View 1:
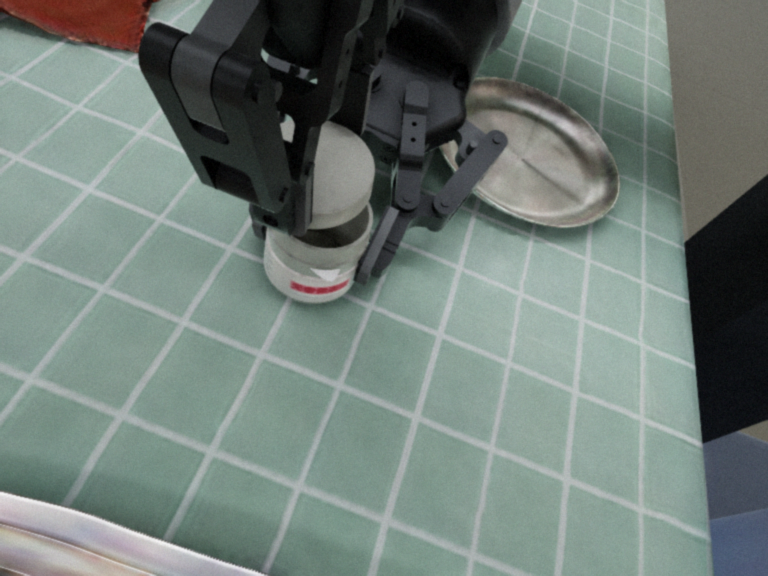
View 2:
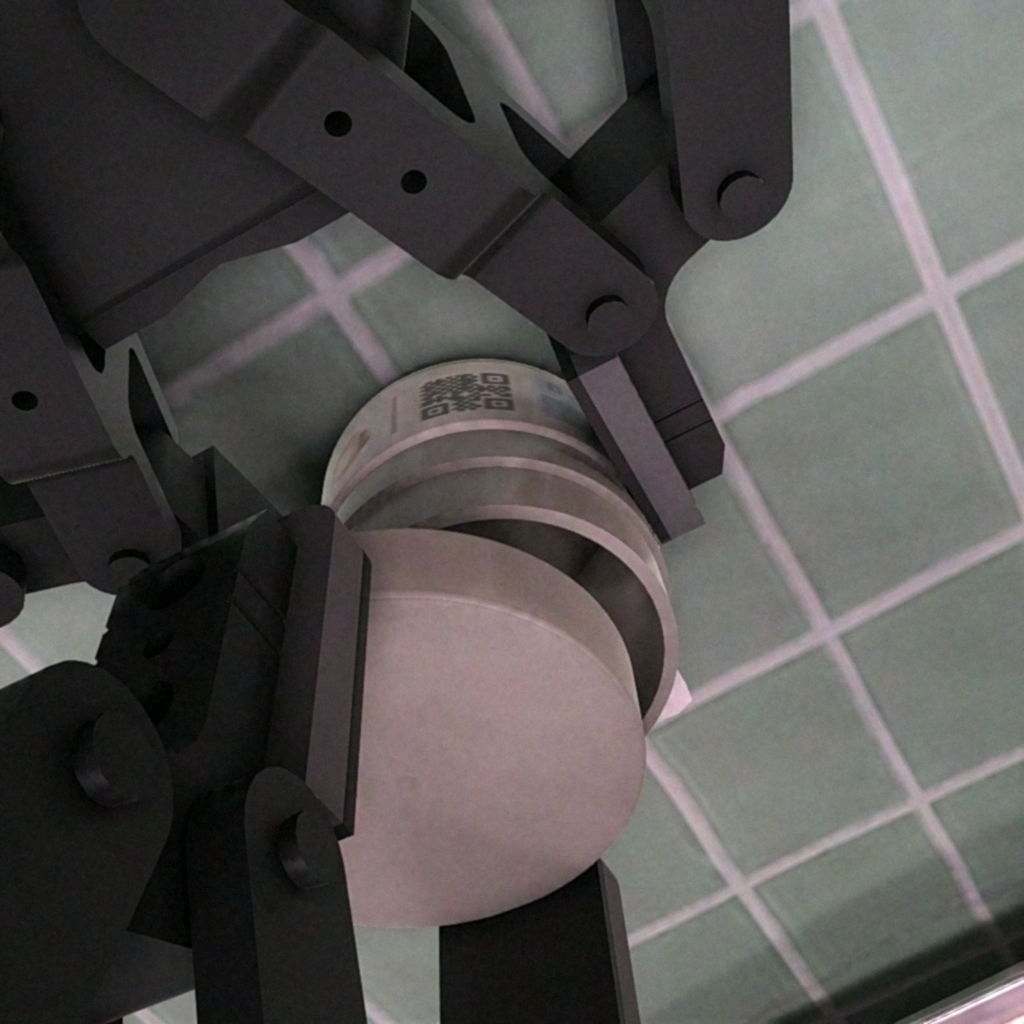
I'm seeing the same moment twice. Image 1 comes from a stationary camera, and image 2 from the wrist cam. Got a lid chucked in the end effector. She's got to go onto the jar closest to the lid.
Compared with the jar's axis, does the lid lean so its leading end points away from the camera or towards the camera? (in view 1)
away

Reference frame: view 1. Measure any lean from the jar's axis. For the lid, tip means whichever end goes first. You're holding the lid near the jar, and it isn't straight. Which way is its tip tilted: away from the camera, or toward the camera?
away

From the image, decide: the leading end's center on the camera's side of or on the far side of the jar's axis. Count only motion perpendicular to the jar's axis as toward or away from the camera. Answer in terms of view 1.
far side

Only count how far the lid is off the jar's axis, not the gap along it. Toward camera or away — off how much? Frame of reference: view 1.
8.0 mm away from the camera.

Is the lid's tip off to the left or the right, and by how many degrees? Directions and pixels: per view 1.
The right, 6°

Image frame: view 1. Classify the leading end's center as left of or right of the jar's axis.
left

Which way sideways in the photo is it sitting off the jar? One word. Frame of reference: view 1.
left
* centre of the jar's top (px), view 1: [323, 210]
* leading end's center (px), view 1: [312, 180]
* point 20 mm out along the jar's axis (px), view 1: [331, 179]
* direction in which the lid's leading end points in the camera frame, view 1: [-0.15, 0.48, 0.87]
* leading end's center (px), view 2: [408, 708]
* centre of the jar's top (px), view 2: [497, 667]
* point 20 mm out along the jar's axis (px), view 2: [509, 774]
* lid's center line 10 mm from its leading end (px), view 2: [407, 773]
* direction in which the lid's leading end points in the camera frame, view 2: [-0.06, -0.58, 0.81]
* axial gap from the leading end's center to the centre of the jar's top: 0.85 cm
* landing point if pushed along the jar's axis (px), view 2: [408, 666]
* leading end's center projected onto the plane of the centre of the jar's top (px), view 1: [310, 193]

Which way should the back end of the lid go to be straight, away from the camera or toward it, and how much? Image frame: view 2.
Toward the camera, 7 degrees.
